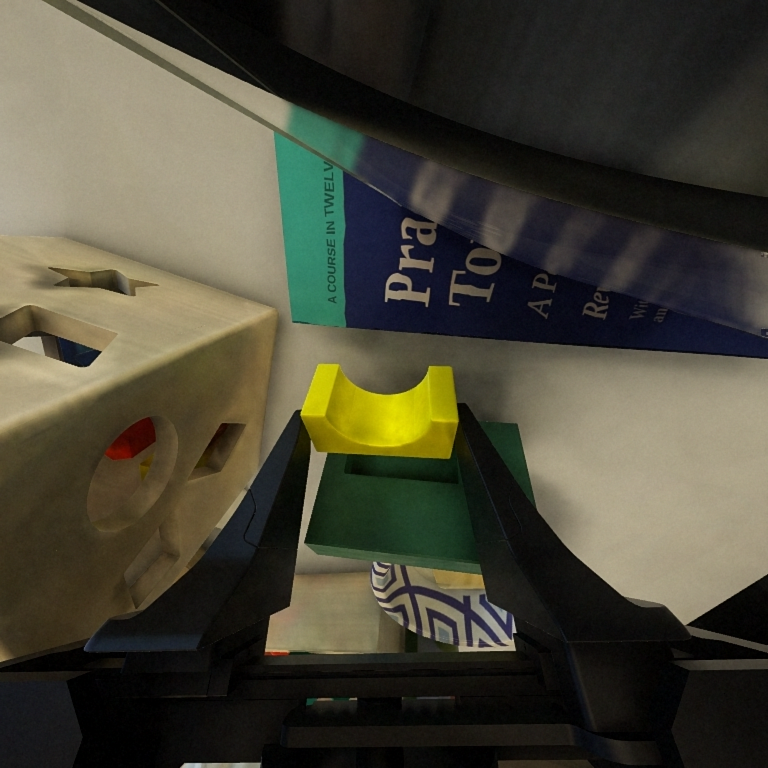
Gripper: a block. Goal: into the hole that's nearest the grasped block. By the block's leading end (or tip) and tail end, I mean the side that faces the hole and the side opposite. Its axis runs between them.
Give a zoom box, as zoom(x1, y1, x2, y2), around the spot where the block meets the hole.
zoom(250, 320, 520, 590)
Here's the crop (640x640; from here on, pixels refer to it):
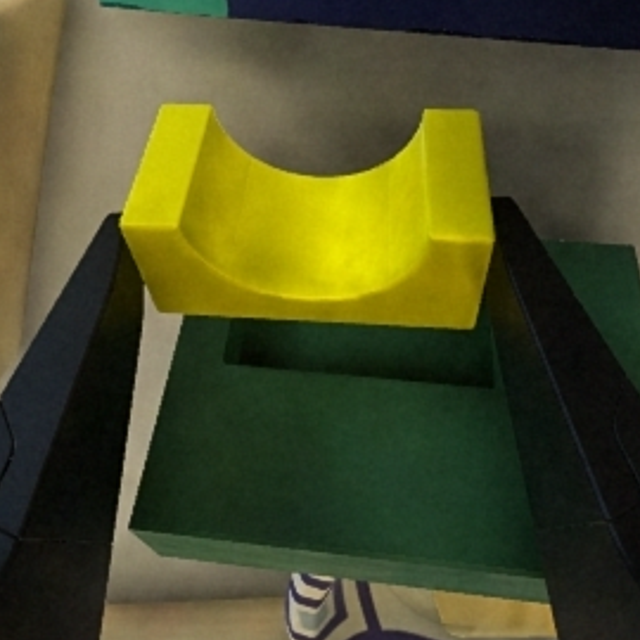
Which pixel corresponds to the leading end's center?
(318, 257)
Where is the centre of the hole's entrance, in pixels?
(366, 309)
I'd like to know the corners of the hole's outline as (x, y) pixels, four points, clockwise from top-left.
(247, 242), (499, 259), (508, 390), (221, 364)
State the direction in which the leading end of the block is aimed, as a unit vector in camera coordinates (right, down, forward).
[0.05, 0.69, 0.72]
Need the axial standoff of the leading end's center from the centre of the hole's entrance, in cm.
2.5
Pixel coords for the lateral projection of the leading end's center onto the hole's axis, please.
(367, 252)
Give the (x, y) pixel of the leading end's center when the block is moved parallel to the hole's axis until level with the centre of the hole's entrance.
(323, 314)
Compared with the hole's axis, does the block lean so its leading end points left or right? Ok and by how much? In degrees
0°
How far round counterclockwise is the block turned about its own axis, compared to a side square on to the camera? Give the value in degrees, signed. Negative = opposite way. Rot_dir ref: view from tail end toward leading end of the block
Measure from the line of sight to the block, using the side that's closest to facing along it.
-9
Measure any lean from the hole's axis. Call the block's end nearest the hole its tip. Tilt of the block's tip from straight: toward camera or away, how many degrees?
Toward, 3°
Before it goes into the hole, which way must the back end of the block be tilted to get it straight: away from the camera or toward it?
The back end must be tilted 3° toward the camera.
